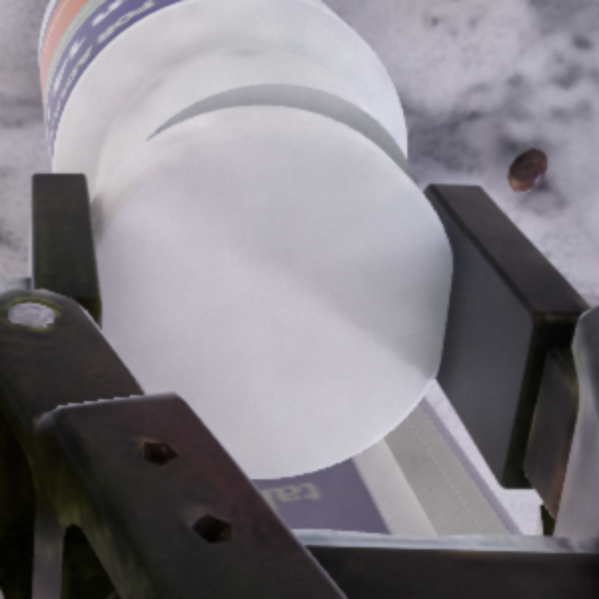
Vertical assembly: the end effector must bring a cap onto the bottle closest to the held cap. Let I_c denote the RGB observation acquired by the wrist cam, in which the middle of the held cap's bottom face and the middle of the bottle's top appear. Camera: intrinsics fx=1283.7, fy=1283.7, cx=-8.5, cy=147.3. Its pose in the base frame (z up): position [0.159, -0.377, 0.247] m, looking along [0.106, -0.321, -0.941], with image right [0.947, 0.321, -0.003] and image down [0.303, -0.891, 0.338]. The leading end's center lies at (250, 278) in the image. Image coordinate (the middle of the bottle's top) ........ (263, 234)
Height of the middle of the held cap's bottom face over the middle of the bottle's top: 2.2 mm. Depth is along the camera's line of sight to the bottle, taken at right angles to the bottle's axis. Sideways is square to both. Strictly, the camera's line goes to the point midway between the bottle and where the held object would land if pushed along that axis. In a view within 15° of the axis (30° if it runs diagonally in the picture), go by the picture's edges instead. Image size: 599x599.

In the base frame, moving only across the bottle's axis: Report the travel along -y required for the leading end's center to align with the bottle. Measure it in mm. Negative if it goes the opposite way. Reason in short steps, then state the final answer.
Move right ≈ 3.8 mm, along [0.71, 0.70, 0.00]
Move farther from the camera ≈ -4.0 mm, along [0.70, -0.71, 0.00]
y: 3.8 × 0.7 + -4.0 × -0.71 = 5.5 mm
=> -5.5
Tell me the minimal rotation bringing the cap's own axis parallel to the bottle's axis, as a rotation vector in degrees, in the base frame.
[2, 2, 0]
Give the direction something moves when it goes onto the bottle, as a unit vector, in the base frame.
[0.00, 0.00, -1.00]
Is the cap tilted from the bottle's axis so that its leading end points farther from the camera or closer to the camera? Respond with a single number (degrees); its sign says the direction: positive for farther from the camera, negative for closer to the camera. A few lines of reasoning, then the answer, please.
If it were straight, the cap would be seen about 28° from end-on
It's seen about 24° from end-on
Its tail end leans 28 - 24 = 4° closer to the camera, so its leading end points farther from the camera
=> 4
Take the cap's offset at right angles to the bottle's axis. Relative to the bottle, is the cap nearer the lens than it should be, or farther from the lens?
Farther
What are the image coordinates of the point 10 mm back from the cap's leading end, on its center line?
(264, 310)
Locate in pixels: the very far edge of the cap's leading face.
(318, 425)
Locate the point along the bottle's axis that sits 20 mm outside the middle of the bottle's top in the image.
(297, 304)
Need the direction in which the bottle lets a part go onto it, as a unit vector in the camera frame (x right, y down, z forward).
[0.00, -0.34, 0.94]
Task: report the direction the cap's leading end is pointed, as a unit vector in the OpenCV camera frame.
[0.03, -0.29, 0.96]
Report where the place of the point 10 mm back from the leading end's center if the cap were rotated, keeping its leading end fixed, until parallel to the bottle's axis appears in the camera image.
(266, 314)
